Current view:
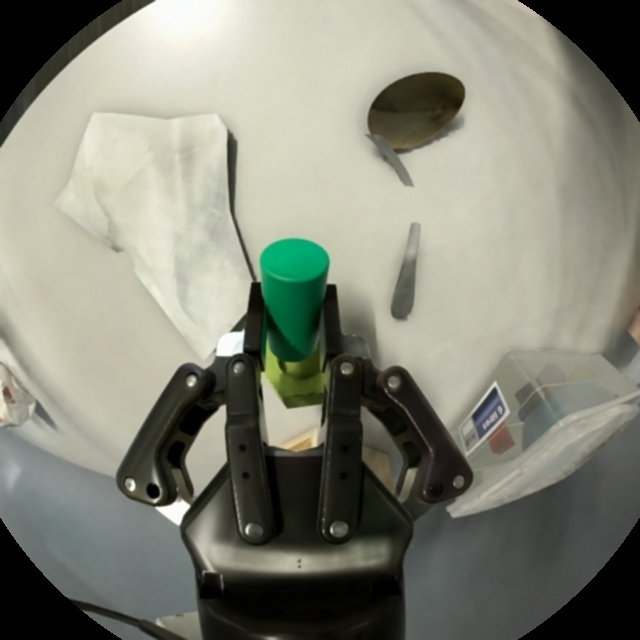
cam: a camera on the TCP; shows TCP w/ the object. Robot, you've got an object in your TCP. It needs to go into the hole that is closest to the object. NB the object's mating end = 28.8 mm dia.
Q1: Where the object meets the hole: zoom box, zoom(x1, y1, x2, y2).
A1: zoom(200, 220, 400, 420)
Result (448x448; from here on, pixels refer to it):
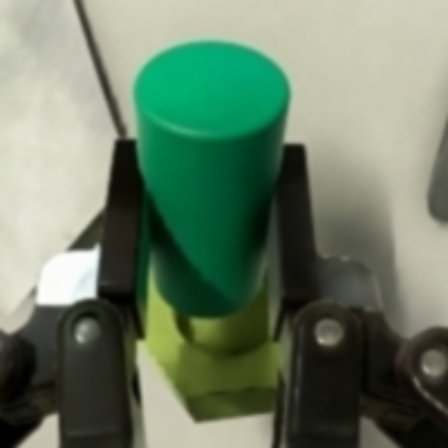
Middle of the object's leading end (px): (207, 272)
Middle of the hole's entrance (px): (227, 304)
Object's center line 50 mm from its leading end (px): (210, 128)
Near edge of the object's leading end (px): (215, 321)
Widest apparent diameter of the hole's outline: 113 px
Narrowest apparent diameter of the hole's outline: 101 px
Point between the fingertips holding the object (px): (209, 169)
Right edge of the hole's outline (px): (283, 294)
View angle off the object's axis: 34 deg
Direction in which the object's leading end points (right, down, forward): [-0.09, 0.62, 0.78]
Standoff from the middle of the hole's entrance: 22.1 mm
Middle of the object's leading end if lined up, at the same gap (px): (222, 266)
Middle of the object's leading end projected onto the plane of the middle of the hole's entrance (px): (214, 309)
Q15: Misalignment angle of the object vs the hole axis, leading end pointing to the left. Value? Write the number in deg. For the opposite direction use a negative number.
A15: 6
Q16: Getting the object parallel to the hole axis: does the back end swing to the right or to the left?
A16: Left
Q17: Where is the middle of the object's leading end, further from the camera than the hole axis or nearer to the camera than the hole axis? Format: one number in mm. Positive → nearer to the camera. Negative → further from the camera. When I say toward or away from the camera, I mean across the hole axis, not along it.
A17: 1.1
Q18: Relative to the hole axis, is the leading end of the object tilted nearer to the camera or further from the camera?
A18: Nearer
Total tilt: 7 deg
